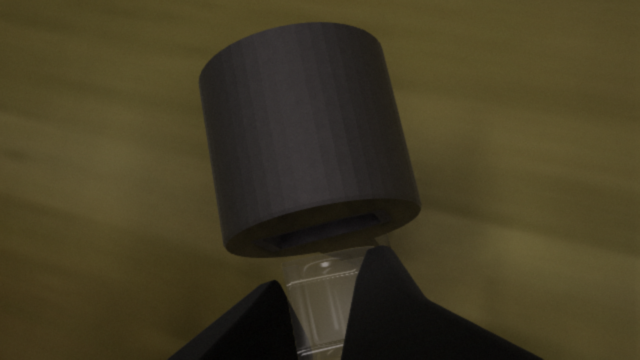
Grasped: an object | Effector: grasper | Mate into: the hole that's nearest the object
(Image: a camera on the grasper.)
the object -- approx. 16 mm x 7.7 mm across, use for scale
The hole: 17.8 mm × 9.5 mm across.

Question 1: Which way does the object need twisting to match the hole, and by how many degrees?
Counterclockwise, 14°

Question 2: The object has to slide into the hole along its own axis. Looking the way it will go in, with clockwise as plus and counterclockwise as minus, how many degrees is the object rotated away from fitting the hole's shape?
+14°

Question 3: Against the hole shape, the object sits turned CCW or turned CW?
CW

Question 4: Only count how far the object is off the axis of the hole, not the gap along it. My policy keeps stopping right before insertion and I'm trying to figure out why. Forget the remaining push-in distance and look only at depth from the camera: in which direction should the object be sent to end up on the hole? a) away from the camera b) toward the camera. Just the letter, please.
b

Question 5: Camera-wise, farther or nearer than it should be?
Farther

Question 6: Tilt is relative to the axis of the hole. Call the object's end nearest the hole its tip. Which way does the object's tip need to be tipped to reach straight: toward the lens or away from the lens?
Toward the lens, by 16°.
